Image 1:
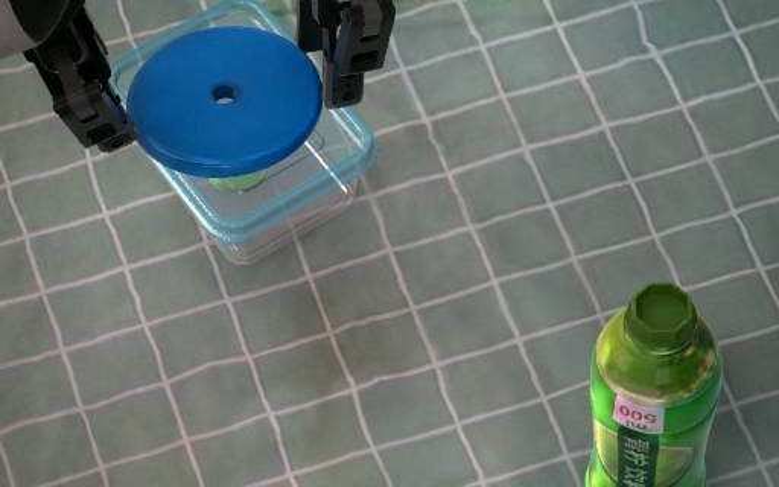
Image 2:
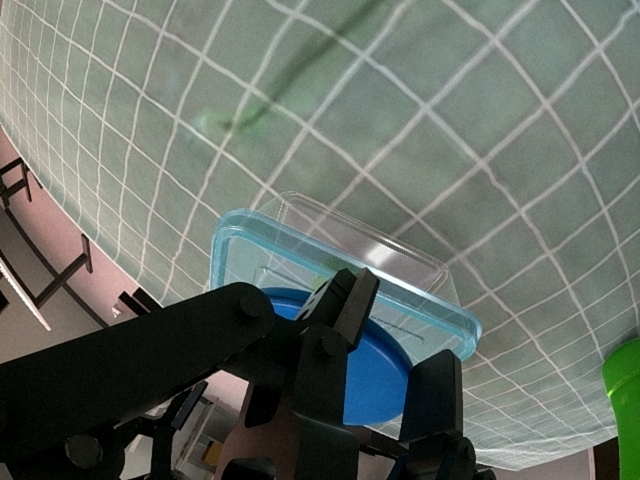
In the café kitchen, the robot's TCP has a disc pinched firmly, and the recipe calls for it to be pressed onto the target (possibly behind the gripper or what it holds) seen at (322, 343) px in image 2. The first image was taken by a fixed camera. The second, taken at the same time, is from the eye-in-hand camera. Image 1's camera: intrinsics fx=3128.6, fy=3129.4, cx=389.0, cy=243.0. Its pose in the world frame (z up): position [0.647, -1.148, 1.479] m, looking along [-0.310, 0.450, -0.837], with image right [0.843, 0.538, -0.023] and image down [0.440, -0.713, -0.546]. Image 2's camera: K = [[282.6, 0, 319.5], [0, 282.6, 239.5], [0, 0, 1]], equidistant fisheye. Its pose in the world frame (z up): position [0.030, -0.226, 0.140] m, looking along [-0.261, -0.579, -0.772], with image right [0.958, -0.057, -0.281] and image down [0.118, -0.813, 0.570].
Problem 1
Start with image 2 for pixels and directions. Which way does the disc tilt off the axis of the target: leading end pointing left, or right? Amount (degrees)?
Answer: 6° right

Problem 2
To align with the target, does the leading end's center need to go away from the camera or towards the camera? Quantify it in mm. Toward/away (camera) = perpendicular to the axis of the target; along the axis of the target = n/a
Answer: 8 mm towards

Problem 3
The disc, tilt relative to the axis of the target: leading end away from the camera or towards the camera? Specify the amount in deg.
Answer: 4° away

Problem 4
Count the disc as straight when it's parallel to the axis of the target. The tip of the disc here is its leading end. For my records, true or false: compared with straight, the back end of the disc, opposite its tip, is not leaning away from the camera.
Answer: True

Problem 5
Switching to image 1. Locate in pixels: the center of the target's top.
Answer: [237, 107]

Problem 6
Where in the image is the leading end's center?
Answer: [225, 107]

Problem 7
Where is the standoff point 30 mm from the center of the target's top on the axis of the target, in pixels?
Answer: [233, 75]

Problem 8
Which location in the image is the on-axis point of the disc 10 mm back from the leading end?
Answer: [223, 95]

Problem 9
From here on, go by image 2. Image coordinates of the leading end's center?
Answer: [315, 363]

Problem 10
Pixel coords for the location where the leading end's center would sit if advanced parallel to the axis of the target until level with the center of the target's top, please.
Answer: [319, 350]

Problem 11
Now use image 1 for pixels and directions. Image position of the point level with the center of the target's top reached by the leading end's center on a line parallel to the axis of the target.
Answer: [226, 116]
